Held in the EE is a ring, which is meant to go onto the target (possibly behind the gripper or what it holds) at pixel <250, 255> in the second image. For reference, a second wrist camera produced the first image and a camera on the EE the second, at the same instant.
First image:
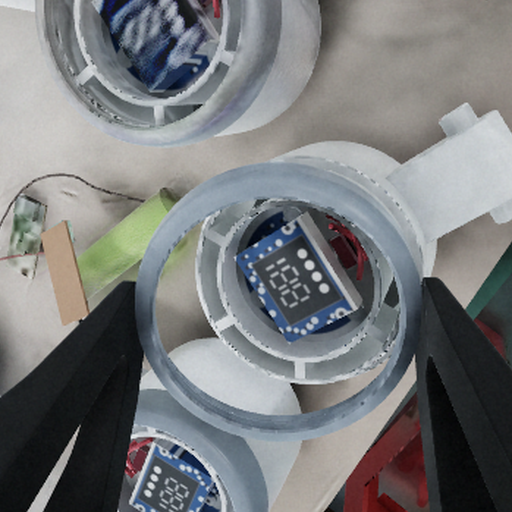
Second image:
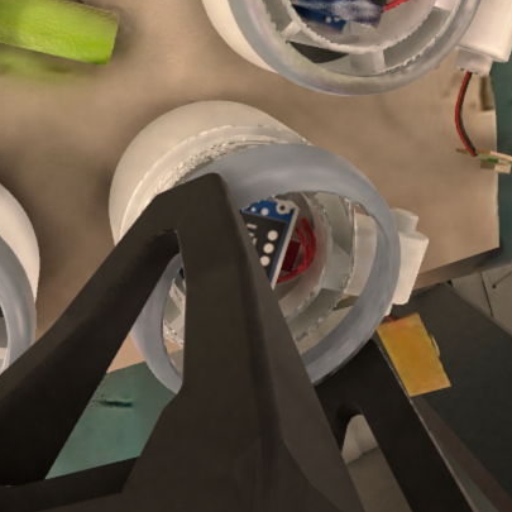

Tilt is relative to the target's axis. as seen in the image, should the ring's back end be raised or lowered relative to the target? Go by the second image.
it should be raised.
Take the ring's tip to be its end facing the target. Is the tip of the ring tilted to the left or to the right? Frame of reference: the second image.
The tip is tilted to the left.
